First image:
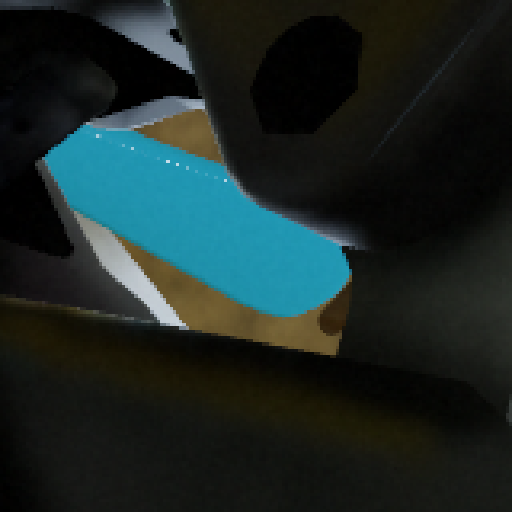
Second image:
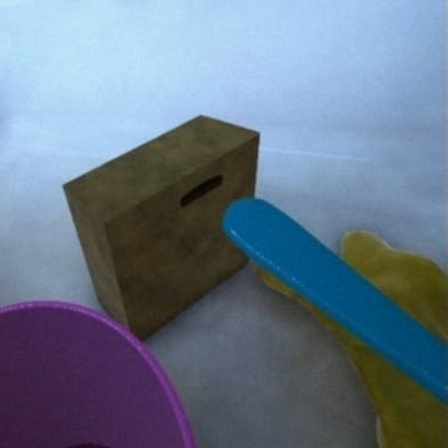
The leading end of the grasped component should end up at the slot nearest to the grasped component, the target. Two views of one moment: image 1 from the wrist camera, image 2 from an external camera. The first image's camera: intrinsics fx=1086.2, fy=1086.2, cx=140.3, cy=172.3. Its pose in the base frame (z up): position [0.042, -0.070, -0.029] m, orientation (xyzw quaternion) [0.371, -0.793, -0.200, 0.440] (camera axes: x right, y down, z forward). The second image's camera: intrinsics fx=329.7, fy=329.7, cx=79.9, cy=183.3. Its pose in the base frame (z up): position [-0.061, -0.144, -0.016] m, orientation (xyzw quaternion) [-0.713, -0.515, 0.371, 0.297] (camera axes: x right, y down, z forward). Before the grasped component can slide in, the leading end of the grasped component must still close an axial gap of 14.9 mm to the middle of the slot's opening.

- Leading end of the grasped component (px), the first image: (335, 282)
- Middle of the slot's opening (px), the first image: (365, 289)
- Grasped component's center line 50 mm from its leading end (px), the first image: (142, 194)
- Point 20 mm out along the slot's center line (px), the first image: (321, 278)
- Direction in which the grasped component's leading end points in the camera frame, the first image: [0.72, 0.34, 0.60]
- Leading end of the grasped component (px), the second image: (231, 205)
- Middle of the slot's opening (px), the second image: (201, 189)
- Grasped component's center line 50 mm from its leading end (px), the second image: (371, 312)
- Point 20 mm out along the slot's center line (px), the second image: (243, 211)
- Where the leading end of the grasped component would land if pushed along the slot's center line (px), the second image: (201, 189)
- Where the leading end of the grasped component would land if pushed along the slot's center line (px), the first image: (367, 290)
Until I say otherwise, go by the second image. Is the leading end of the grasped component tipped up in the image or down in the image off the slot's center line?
Up
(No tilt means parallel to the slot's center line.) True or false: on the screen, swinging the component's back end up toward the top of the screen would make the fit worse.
False
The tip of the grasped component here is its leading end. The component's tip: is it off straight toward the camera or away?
Toward, by 14.3°.
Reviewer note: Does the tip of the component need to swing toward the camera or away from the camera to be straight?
The tip needs to swing 14.3° away from the camera.
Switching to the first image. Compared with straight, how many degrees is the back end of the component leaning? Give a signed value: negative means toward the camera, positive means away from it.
+16.1°
